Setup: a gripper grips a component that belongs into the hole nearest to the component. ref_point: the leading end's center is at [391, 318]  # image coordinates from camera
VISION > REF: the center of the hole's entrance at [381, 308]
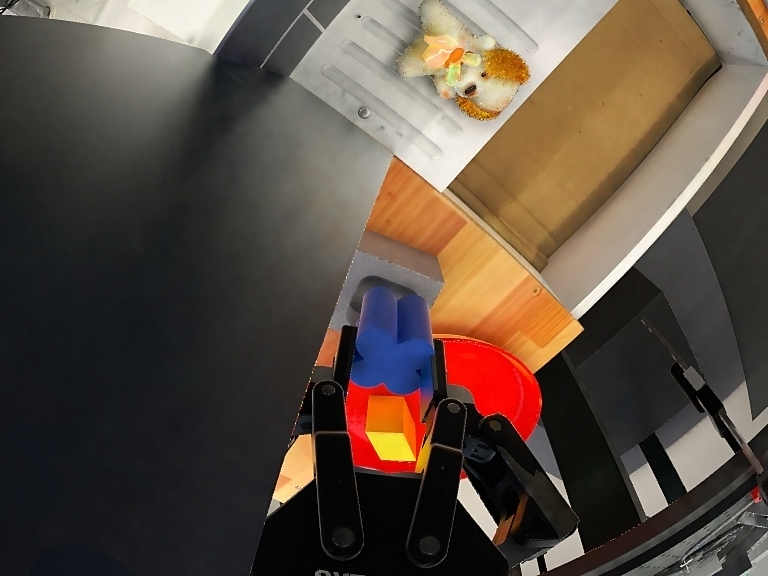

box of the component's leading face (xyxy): [352, 282, 433, 349]
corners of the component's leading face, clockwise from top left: [367, 282], [433, 298], [413, 349], [352, 335]
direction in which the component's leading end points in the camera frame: [0.03, -0.48, 0.87]
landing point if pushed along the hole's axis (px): [391, 307]
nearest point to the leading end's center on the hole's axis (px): [381, 318]
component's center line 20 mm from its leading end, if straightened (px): [391, 339]
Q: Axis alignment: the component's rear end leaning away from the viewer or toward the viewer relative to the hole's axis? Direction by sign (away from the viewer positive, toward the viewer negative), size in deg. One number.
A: 1
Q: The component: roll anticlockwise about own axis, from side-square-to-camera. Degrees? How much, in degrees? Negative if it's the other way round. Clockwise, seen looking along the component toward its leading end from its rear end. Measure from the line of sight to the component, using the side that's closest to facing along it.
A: -14
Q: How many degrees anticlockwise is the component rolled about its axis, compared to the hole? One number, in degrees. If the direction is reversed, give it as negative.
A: 7
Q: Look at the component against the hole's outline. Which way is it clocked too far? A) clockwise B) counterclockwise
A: B
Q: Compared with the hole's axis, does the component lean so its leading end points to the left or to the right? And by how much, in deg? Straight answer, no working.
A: 1° right
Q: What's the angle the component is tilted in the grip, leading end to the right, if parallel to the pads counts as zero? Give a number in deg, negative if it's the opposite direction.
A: 0
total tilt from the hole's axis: 1°
